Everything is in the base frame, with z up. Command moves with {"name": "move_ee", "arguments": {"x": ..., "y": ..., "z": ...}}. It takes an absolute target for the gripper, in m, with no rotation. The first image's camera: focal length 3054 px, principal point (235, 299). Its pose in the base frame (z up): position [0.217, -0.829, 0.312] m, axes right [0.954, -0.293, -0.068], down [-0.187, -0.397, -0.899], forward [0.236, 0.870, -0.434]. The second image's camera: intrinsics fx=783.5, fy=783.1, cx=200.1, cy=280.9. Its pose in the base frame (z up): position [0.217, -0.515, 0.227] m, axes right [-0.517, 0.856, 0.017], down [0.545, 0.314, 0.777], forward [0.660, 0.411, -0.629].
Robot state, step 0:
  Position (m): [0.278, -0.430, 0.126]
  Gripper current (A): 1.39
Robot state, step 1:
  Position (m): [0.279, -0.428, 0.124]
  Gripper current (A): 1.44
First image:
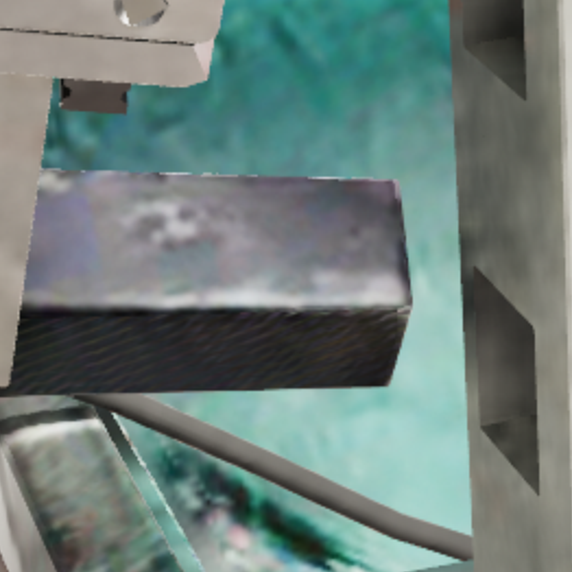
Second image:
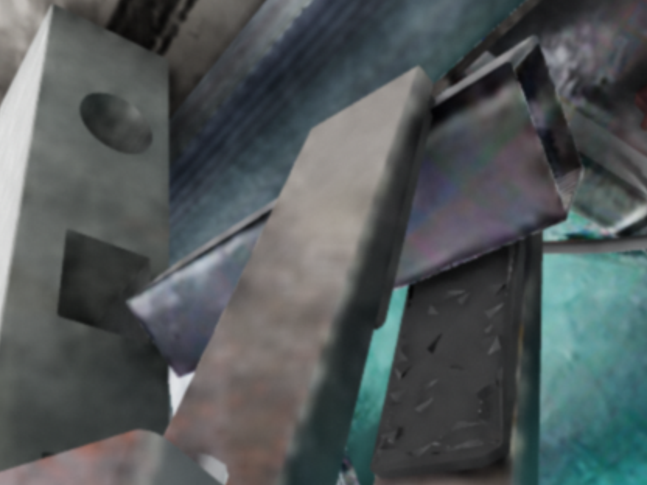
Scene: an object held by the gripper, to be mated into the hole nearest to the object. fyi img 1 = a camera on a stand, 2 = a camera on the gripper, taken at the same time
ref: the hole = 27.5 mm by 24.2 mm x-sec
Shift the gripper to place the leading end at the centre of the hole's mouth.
{"name": "move_ee", "arguments": {"x": 0.290, "y": -0.443, "z": 0.113}}

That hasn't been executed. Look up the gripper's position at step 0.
[0.278, -0.430, 0.126]
